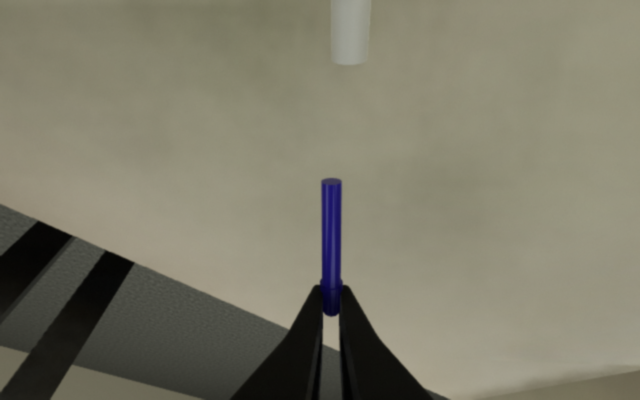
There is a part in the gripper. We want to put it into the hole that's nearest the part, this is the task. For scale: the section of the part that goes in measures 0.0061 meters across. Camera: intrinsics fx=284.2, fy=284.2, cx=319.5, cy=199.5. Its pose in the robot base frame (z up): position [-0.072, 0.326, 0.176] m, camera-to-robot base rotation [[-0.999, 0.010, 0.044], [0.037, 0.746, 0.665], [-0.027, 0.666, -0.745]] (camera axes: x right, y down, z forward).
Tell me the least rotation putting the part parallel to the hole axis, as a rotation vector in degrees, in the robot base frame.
[-18, 0, 1]

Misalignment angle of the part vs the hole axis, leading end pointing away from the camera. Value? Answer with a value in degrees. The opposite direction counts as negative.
+18

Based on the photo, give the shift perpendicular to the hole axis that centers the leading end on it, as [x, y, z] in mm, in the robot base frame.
[-4.5, 0.0, -5.3]

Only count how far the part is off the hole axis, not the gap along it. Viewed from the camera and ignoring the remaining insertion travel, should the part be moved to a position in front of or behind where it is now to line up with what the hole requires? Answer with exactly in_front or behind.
behind

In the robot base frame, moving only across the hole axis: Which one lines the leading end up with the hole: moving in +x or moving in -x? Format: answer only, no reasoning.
-x

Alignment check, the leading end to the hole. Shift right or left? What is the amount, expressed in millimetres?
Right, 4.3 mm

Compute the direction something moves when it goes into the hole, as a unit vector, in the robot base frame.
[0.00, -1.00, -0.01]

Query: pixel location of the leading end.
[331, 181]

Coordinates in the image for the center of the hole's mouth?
[349, 59]

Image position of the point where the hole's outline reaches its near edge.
[349, 63]

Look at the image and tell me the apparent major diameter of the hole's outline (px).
30 px

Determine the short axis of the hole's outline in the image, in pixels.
9 px

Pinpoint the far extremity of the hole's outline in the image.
[348, 55]

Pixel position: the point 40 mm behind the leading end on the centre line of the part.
[331, 290]

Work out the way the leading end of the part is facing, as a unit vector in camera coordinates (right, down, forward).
[-0.02, -0.92, -0.40]

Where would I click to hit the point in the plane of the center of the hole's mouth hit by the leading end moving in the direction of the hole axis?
[330, 67]
